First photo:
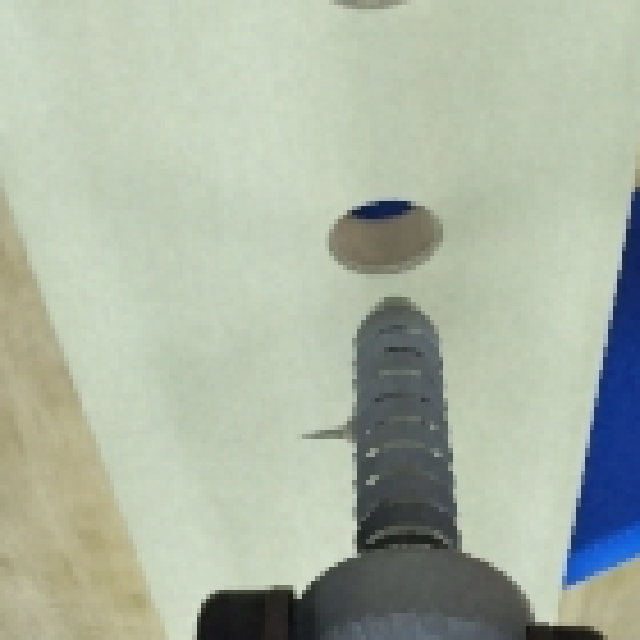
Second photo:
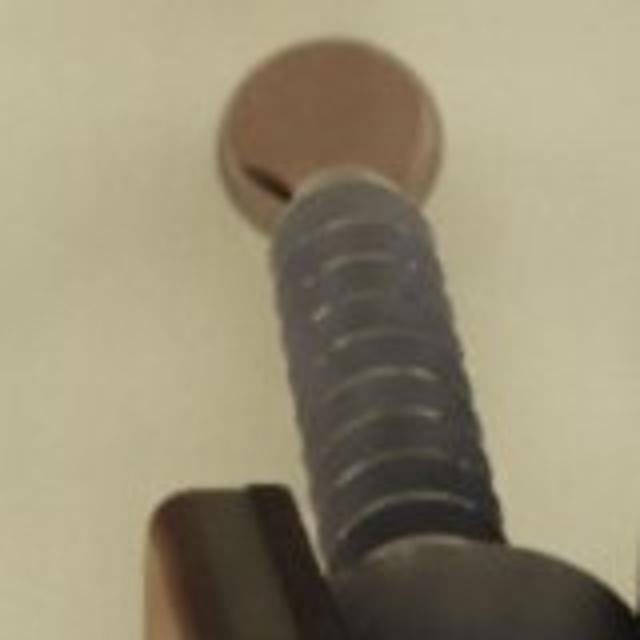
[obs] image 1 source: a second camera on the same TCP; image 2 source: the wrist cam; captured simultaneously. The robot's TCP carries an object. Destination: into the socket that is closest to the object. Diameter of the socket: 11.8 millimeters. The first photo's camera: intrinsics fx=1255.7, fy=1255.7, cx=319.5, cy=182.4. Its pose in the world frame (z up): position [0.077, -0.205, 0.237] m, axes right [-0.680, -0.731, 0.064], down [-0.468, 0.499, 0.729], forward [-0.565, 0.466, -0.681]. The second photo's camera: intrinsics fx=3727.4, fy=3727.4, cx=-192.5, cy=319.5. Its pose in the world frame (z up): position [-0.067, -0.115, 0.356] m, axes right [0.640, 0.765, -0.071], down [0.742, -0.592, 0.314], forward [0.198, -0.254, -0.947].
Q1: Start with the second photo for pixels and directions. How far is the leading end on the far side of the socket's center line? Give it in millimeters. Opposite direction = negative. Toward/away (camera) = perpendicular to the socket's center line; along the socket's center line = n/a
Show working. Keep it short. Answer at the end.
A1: The second photo: leading end at (341, 207), socket at (329, 147)
The first photo: leading end at (395, 317), socket at (385, 239)
Let g be the gap along the axis, d the offset away from the second photo's camera, and s the offset to the right in the second photo
s ≈ -0.1 mm
In the second photo it looks 3.4 mm out along the axis: 0.28 g + 0.96 d = 3.4
In the first photo it looks 8.4 mm out along the axis: 0.77 g - 0.63 d + 0.12 s = 8.4
Solving: g = 11.2 mm, d = 0.3 mm
Answer: 0.3

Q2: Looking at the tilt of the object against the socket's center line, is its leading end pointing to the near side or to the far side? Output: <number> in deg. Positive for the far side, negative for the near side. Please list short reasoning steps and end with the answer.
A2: If it were straight, the object would be seen about 17° from end-on
It's seen about 34° from end-on
Its tail end leans 34 - 17 = 17° to the far side, so its leading end points to the near side
Answer: -17
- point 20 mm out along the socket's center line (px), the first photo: (404, 386)
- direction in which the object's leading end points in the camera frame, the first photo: [0.02, -0.51, 0.86]
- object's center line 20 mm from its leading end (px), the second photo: (387, 422)
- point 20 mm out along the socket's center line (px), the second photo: (352, 248)
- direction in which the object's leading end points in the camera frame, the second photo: [0.00, -0.58, 0.82]
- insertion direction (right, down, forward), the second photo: [0.07, -0.31, 0.95]
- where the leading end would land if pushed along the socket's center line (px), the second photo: (329, 152)
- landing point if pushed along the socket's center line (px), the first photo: (385, 237)

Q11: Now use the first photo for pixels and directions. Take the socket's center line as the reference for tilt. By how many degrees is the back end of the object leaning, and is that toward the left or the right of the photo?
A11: 3°, toward the left.

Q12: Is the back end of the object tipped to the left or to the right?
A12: left
